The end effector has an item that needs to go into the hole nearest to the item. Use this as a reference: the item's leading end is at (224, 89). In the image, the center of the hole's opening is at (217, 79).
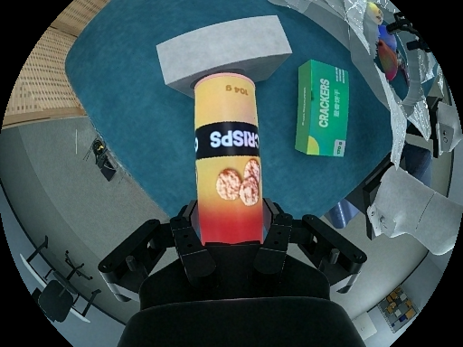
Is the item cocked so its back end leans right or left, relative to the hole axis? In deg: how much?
12° left

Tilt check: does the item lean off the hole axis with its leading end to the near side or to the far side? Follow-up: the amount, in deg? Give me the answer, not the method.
20° to the far side

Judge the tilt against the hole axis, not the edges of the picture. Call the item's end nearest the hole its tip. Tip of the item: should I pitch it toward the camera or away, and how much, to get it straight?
Toward, 20°

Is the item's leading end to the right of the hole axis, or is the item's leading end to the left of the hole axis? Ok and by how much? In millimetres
4.2 mm right

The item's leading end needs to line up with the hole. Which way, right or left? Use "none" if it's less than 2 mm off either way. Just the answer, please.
left

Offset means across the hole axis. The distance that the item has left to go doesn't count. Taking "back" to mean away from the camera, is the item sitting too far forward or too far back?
too far forward

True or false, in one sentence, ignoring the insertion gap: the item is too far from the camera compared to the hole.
False, it is not too far from the camera.

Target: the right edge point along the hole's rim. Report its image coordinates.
(245, 72)

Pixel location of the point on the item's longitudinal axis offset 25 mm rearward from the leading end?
(225, 111)

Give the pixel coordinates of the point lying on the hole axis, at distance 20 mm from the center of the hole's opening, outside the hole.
(222, 95)

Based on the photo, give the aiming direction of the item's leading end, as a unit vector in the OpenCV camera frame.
[-0.05, -1.00, 0.01]

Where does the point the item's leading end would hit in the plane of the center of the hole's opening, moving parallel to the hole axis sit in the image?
(220, 73)

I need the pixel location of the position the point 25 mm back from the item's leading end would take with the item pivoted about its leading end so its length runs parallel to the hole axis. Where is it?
(231, 112)
